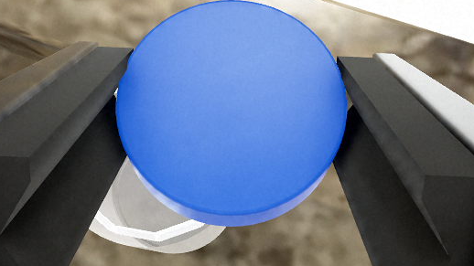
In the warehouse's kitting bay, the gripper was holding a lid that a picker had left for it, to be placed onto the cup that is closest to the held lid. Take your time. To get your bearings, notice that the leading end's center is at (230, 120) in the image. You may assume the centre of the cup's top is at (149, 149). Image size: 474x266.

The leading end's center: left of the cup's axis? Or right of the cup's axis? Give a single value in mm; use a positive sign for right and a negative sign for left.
18.6
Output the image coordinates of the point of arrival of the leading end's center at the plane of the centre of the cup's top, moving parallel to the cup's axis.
(231, 129)
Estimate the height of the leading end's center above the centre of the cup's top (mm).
7.1
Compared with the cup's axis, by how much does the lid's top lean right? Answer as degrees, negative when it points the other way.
2.6
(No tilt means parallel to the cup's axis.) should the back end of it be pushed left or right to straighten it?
left
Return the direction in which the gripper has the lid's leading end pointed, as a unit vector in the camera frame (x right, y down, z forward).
[0.01, 0.25, 0.97]
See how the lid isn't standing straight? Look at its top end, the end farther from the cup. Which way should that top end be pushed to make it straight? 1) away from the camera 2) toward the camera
2
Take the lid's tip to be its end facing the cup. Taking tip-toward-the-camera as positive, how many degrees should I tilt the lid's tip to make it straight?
-4.2 degrees
